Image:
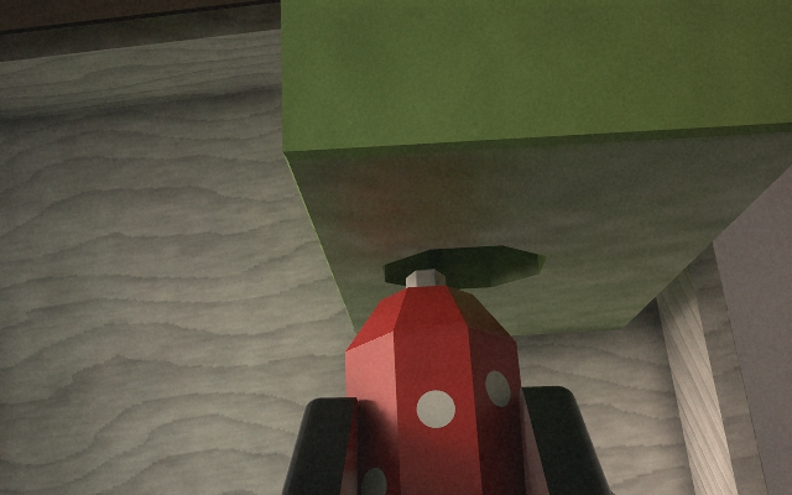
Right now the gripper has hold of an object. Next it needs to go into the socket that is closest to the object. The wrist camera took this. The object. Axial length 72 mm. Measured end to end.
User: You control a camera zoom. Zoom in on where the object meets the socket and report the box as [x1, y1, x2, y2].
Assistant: [120, 5, 610, 495]
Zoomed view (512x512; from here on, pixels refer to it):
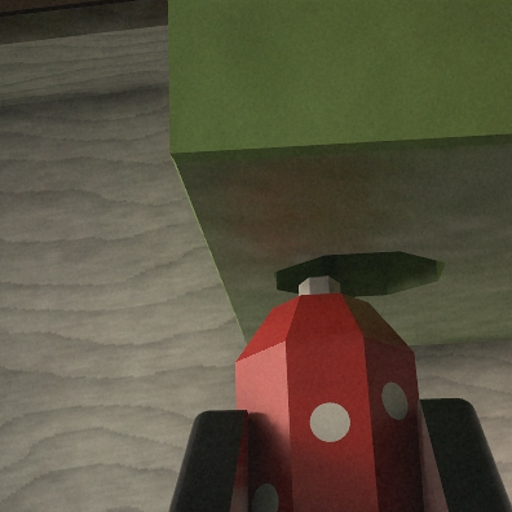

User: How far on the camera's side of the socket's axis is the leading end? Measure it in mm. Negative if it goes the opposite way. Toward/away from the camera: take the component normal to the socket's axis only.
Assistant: +3

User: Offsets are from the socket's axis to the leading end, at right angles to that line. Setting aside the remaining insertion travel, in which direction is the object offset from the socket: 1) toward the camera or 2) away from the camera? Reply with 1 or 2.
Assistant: 1

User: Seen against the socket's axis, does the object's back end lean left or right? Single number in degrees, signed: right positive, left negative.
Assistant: +0.6

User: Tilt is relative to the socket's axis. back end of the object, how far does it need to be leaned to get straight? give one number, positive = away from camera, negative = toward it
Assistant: +9.5°

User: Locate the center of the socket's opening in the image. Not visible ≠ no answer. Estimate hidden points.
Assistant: (358, 276)

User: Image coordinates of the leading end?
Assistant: (319, 283)

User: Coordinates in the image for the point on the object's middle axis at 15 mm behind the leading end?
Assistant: (326, 392)

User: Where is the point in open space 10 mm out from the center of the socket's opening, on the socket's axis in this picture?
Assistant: (363, 349)

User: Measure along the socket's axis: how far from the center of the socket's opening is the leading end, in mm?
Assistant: 1 mm

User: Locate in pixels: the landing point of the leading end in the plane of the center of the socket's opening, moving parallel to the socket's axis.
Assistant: (318, 273)

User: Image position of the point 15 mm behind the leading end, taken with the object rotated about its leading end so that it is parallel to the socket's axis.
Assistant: (325, 396)

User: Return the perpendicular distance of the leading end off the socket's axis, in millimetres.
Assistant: 6
